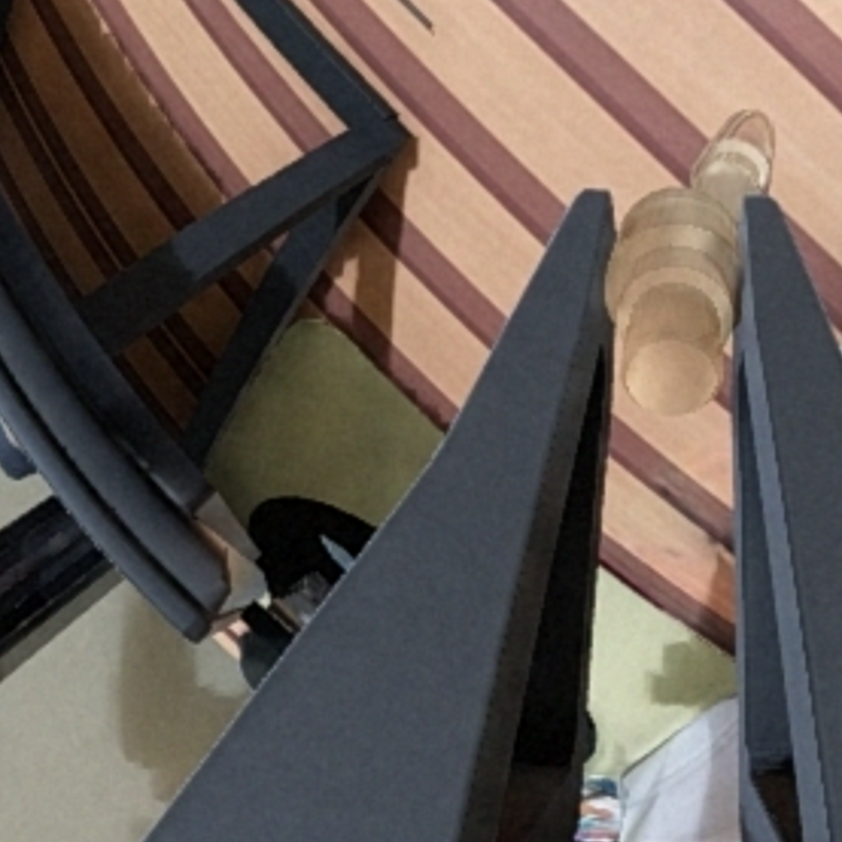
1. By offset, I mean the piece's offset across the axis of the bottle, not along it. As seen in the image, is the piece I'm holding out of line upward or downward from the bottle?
upward
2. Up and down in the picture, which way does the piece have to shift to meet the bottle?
Down
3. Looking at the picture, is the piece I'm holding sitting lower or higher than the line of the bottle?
higher
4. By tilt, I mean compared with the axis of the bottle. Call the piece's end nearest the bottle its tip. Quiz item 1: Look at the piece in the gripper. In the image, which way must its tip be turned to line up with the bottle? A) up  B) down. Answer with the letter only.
B
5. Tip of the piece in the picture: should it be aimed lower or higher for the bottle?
lower
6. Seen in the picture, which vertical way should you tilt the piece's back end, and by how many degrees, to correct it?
Up, 4°
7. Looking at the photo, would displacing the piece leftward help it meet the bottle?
No
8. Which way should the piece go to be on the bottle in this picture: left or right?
right
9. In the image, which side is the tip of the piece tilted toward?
Left
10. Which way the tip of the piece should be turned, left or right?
It should be turned to the right.
